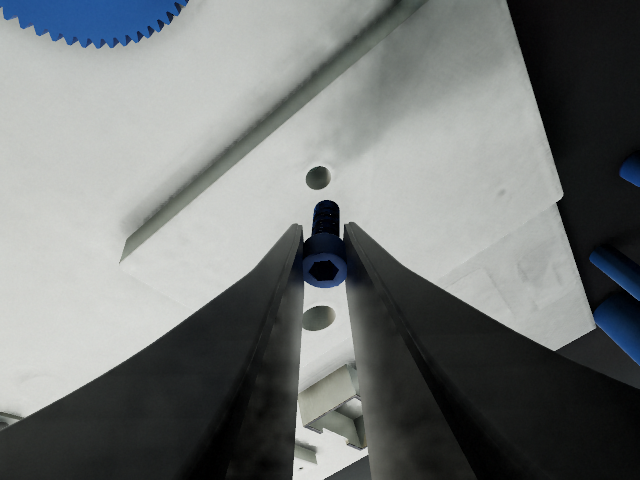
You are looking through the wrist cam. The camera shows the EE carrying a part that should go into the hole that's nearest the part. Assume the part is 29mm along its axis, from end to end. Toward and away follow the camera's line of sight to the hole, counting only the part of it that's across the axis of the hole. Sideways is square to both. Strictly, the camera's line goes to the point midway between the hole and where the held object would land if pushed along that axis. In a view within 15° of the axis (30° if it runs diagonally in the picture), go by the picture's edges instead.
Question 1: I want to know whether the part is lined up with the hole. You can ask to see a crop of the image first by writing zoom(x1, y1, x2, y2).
zoom(260, 150, 400, 290)
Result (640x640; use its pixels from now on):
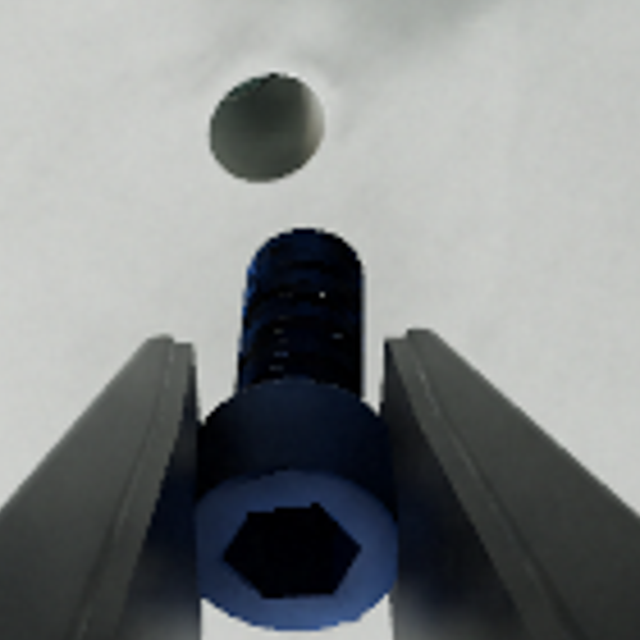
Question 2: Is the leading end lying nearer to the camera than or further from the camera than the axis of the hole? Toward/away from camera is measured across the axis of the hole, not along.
Further
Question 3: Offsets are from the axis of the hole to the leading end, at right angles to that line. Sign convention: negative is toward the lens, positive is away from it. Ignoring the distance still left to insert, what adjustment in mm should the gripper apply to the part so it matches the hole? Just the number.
-2
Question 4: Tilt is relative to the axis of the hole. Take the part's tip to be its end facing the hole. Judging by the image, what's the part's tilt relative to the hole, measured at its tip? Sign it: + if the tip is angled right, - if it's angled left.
14.1°
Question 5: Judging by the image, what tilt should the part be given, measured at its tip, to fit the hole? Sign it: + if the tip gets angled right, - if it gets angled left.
-14.1°
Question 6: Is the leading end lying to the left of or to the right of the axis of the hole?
Left
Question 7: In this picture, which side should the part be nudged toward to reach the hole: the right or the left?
It should be nudged toward the right.
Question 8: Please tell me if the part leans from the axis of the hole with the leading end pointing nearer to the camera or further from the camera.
Further
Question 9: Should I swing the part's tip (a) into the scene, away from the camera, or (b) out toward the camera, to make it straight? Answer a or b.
b
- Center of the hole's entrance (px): (267, 129)
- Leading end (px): (305, 275)
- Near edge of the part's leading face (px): (284, 226)
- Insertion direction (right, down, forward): [-0.22, -0.60, 0.77]
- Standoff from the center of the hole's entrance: 17 mm
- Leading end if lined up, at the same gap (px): (321, 243)
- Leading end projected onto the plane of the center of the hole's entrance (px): (254, 159)
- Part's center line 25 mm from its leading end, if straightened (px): (408, 508)
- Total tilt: 15.3 degrees
